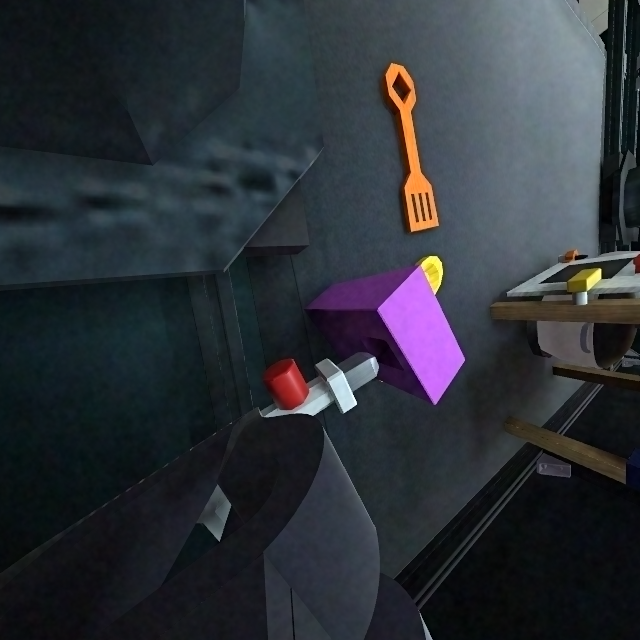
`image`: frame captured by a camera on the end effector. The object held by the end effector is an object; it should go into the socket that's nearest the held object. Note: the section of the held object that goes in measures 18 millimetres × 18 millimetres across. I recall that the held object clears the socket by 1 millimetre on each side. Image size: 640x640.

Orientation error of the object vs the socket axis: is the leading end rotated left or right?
Right
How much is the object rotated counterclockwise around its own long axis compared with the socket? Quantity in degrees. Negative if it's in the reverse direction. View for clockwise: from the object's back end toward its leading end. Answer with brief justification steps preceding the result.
Across its leading end, its midline runs from (371, 352) to (376, 366)
Matched to the socket, that would run from (371, 353) to (376, 366)
So it's rolled about 0°
Final answer: 0
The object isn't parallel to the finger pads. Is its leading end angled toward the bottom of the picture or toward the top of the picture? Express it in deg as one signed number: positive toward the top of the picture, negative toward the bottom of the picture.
1
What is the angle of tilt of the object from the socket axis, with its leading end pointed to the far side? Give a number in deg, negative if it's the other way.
1
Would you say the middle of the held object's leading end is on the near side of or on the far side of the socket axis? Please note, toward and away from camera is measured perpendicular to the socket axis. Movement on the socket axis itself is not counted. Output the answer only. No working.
Near side
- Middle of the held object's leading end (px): (373, 359)
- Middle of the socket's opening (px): (379, 352)
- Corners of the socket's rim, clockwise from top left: (357, 334), (385, 340), (405, 371), (375, 361)
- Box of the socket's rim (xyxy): [357, 334, 405, 371]
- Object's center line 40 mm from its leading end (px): (298, 406)
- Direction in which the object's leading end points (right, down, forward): [0.86, -0.45, 0.22]
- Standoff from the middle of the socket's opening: 6.2 mm
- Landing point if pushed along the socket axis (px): (381, 350)
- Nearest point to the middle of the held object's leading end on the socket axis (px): (372, 360)
